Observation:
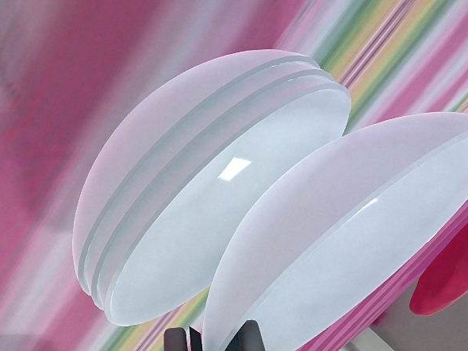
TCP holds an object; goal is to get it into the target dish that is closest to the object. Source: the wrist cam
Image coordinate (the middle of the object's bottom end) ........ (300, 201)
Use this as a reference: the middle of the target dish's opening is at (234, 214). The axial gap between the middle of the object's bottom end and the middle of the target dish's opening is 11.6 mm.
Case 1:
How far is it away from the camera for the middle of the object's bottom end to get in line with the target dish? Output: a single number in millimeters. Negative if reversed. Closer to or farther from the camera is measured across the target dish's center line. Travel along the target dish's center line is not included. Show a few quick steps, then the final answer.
Leading end at (300, 201), target dish at (234, 214)
Gap along the axis ≈ 11.6 mm
Pushed straight in, it lands at (263, 166)
Its miss has a component of 13.5 px closer to the camera
Scale that way ≈ 1.25 px/mm
Offset = 13.5 / 1.25 = 10.8 mm
Answer: +10.8

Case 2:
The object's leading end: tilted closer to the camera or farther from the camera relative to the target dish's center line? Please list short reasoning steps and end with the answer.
Leading end at (300, 201)
10 mm back along its center line: (330, 233)
If it were straight, that would be at (332, 232)
The difference has a component of 0.6 px closer to the camera
At about 0.8 px/mm, that's 0.6 / 0.8 = 0.7 mm
Its back end leans asin(0.7 / 10) = 4° that way, so its leading end points farther from the camera
Answer: Farther

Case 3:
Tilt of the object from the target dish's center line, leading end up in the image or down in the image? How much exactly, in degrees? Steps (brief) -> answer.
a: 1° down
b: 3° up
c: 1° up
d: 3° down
Leading end at (300, 201)
10 mm back along its center line: (330, 233)
If it were straight, that would be at (332, 232)
The difference has a component of 2.9 px down in the image
At about 4.69 px/mm, that's 2.9 / 4.69 = 0.6 mm
Its back end leans asin(0.6 / 10) = 3° that way, so its leading end points up in the image
Answer: b

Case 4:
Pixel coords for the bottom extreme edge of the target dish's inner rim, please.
(128, 321)

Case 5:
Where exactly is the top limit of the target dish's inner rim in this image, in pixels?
(345, 103)

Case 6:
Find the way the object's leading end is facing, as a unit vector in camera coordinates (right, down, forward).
[-0.59, -0.72, 0.36]

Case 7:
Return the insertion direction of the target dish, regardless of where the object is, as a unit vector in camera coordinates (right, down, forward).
[-0.66, -0.69, 0.30]
